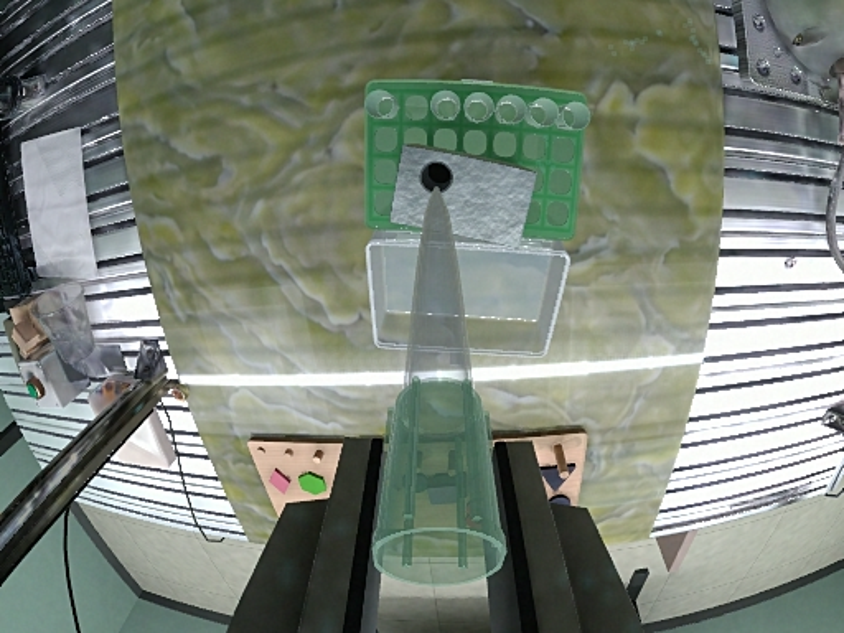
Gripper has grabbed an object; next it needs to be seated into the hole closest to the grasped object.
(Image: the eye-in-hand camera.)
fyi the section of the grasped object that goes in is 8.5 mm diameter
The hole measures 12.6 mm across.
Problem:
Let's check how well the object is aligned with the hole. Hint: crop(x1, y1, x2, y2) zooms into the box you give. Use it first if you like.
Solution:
crop(360, 100, 530, 270)
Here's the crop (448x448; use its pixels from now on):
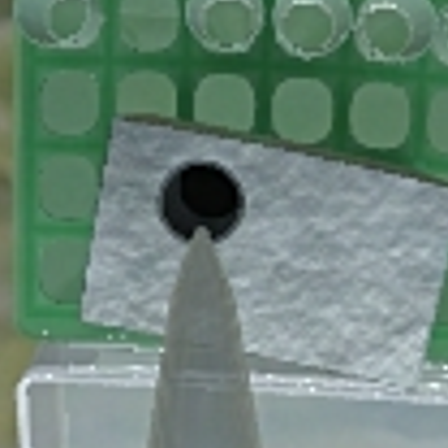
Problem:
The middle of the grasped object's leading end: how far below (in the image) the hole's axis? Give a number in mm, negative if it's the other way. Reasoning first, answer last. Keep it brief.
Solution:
Leading end at [201, 233], hole at [200, 203]
Gap along the axis ≈ 9.6 mm
Pushed straight in, it lands at [204, 226]
Its miss has a component of 23.5 px down in the image
Scale that way ≈ 6.06 px/mm
Offset = 23.5 / 6.06 = 3.9 mm
Answer: 3.9
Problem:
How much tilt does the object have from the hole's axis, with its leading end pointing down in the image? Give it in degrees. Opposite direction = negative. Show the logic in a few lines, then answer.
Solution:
Leading end at [201, 233]
50 mm back along its center line: [202, 342]
If it were straight, that would be at [177, 282]
The difference has a component of 60.7 px down in the image
At about 8.66 px/mm, that's 60.7 / 8.66 = 7.0 mm
Its back end leans asin(7.0 / 50) = 8° that way, so its leading end points up in the image
Answer: -8
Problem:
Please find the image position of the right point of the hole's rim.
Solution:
[239, 203]
